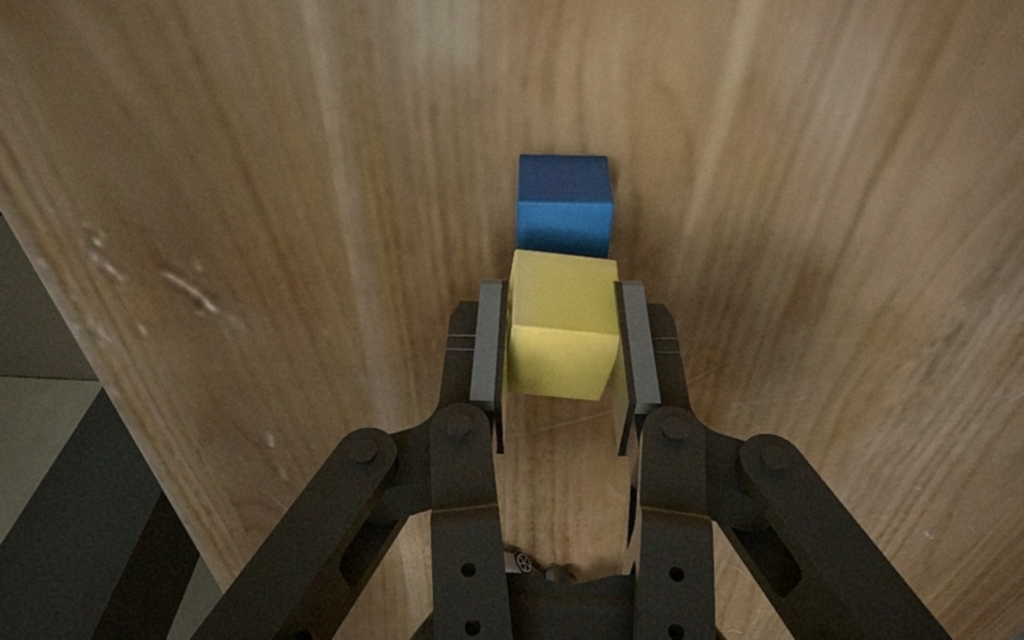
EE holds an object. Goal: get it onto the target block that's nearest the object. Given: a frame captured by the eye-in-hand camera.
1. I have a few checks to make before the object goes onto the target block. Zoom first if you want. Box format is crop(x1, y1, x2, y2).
crop(460, 140, 700, 380)
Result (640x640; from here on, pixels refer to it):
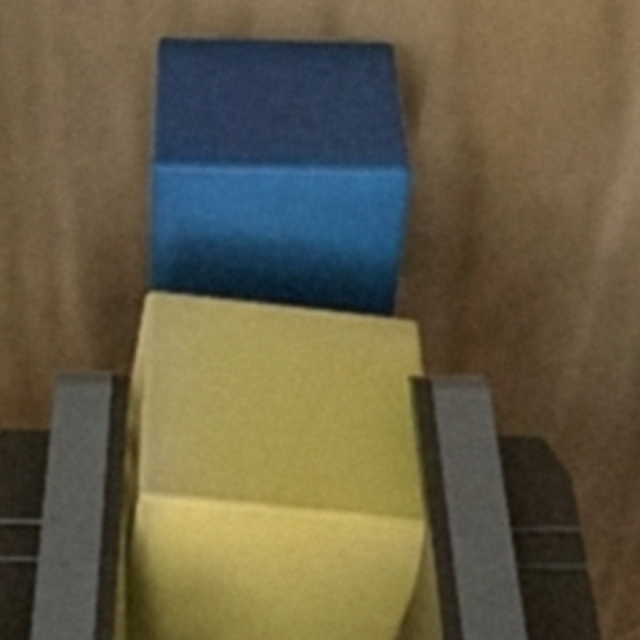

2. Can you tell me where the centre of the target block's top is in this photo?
(274, 273)

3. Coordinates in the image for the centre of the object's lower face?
(259, 397)

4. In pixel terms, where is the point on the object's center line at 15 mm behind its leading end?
(262, 512)

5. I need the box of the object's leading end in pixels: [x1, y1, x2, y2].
[115, 286, 419, 494]

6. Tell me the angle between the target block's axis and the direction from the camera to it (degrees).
36

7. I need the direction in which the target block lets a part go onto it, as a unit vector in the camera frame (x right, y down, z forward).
[0.04, -0.68, 0.74]

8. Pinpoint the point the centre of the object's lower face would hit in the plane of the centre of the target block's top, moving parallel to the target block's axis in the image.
(258, 327)

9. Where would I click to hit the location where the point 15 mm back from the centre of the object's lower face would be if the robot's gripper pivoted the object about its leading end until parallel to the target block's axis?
(262, 500)

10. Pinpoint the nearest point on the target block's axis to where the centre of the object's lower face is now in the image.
(276, 342)

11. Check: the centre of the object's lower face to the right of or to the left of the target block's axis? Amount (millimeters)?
1.8 mm left

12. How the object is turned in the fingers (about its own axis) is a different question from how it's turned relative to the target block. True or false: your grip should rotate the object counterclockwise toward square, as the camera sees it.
True

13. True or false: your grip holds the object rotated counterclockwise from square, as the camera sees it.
False

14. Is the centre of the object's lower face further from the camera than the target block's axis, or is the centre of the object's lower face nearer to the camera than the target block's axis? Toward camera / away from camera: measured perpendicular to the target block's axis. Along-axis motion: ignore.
further

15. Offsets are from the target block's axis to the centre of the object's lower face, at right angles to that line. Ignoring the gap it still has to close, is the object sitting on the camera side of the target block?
No

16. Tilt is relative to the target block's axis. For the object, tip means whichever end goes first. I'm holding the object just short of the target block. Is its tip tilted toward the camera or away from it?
Toward the camera.

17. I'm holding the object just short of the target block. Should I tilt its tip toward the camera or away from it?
Away from the camera.

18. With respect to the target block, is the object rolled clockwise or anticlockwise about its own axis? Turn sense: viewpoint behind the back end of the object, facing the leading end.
clockwise

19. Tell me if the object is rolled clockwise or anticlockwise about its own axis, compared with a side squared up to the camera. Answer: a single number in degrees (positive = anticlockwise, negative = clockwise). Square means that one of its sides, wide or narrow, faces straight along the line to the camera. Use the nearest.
-11
